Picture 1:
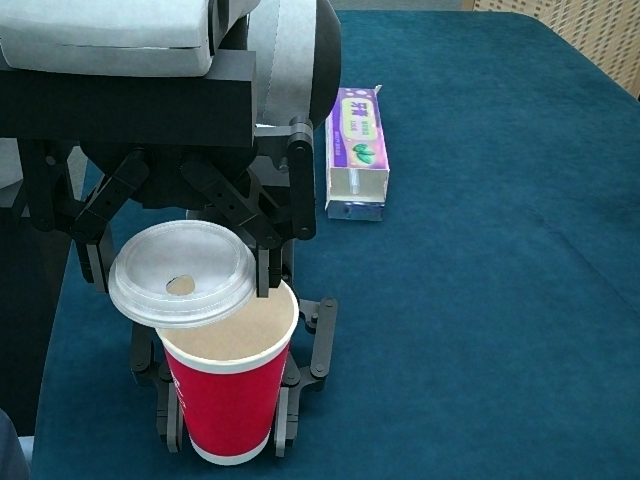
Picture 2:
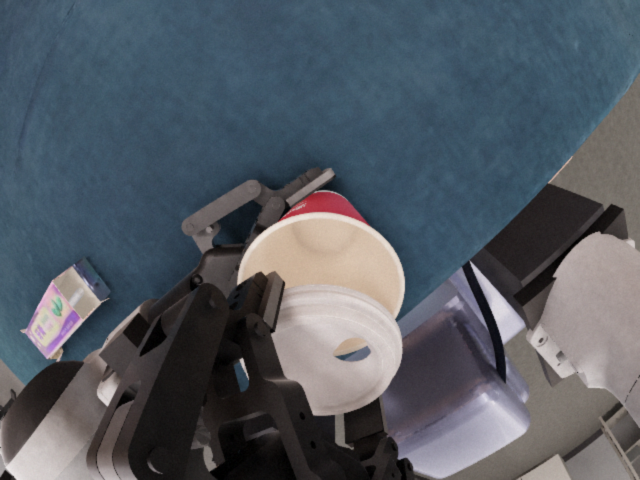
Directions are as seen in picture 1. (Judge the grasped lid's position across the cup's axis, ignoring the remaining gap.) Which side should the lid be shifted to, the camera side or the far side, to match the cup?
The camera side, 21.8 mm.
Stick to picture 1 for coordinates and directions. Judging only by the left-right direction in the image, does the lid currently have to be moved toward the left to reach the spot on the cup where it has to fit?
No
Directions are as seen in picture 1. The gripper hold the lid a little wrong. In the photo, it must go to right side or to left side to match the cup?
Right side
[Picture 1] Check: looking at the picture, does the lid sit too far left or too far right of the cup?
Too far left
